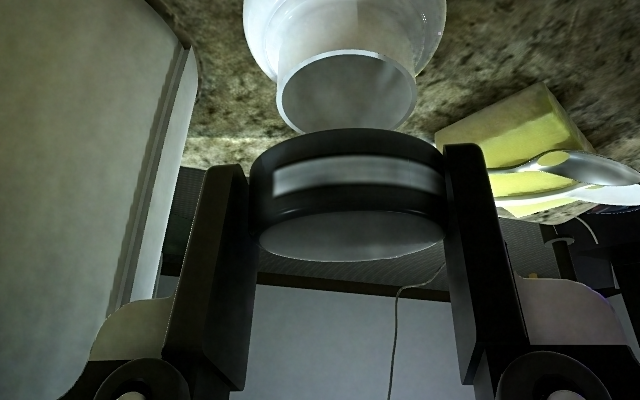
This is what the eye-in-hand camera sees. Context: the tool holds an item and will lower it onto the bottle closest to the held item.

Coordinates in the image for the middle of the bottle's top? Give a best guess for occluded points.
(346, 103)
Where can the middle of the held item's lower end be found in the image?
(346, 175)
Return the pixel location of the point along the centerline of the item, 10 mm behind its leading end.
(348, 220)
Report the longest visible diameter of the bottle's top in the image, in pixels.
141
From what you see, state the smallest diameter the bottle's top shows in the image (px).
94
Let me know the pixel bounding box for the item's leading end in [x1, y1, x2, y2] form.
[249, 126, 444, 208]
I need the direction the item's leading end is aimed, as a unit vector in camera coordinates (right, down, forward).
[-0.02, -0.93, 0.36]
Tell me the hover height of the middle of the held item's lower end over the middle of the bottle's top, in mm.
18
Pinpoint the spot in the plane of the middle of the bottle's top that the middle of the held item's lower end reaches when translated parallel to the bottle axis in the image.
(344, 107)
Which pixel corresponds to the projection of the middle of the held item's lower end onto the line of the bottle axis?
(348, 171)
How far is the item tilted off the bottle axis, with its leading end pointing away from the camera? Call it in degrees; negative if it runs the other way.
-7
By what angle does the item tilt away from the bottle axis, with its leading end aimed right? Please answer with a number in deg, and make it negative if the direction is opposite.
-1
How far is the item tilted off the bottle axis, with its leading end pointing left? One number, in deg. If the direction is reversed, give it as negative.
1
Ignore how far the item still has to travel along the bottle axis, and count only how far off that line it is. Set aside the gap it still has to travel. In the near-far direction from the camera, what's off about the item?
It's too far from the camera.
